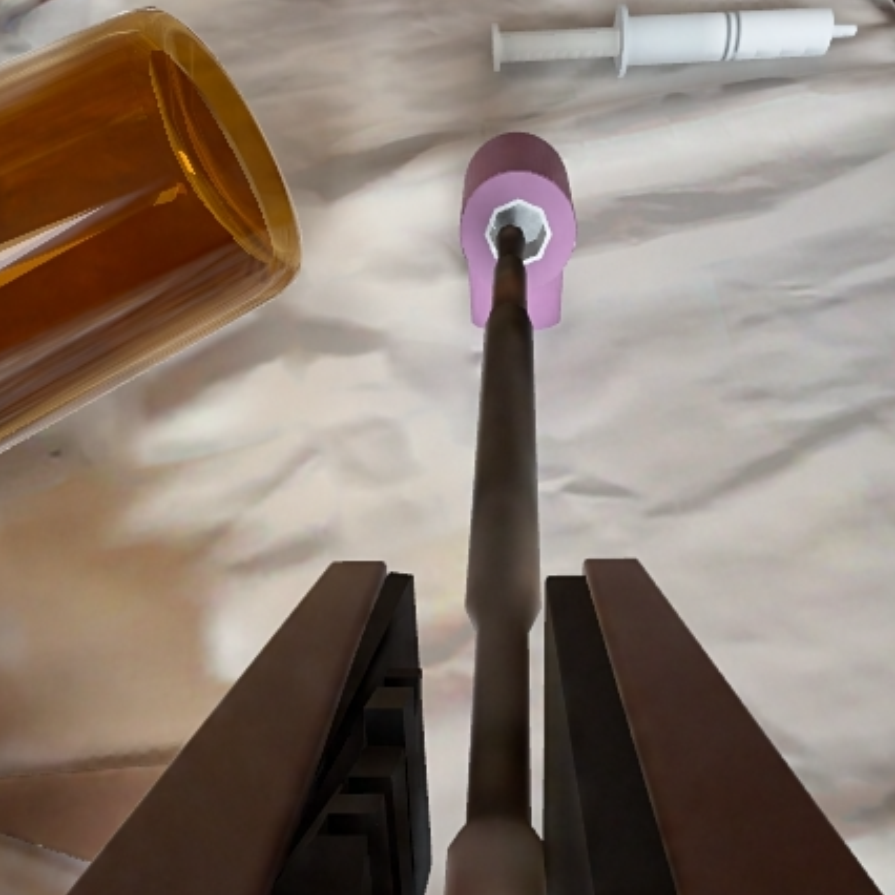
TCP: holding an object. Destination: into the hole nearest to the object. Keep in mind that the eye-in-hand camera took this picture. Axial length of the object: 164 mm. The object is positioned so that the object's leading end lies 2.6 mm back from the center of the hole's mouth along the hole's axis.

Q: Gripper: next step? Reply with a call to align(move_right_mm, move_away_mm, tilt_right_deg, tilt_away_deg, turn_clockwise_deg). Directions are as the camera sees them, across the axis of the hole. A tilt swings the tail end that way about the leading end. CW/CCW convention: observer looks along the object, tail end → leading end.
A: align(1.8, 0.1, 1, 1, 0)

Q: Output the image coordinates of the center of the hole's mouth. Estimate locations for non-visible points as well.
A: (518, 234)

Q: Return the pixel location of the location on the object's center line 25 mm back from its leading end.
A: (509, 280)

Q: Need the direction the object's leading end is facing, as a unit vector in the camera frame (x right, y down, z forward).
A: [0.01, -0.67, 0.74]

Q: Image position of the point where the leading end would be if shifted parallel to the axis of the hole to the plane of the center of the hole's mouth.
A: (510, 234)

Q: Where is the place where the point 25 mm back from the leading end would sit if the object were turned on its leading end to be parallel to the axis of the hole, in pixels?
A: (511, 282)

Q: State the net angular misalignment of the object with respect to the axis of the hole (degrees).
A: 2
